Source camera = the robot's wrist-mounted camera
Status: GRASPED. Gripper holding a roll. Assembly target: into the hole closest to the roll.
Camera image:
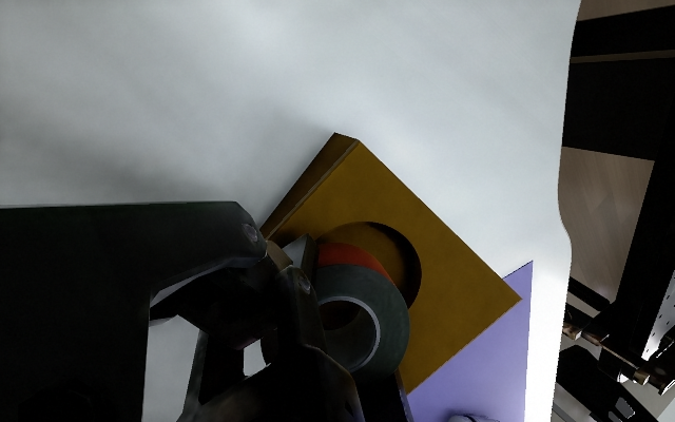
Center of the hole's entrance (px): [360, 280]
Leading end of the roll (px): [330, 301]
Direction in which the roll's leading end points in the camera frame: [-0.12, -0.19, 0.98]
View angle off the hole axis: 28°
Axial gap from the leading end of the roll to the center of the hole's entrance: 6 mm
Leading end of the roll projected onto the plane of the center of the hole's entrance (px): [330, 294]
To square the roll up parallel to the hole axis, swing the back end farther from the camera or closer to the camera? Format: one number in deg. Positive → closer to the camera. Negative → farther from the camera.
-4
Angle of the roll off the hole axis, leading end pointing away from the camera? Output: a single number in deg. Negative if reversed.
4
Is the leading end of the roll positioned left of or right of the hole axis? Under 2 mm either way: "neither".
Left
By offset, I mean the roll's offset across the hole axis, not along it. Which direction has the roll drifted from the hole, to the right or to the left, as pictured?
It has drifted to the left.
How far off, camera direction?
6 mm too far from the camera.
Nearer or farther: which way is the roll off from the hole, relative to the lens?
Farther
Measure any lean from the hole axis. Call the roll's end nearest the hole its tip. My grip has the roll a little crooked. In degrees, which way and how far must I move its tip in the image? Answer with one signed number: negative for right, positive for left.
-7°
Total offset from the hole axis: 14 mm
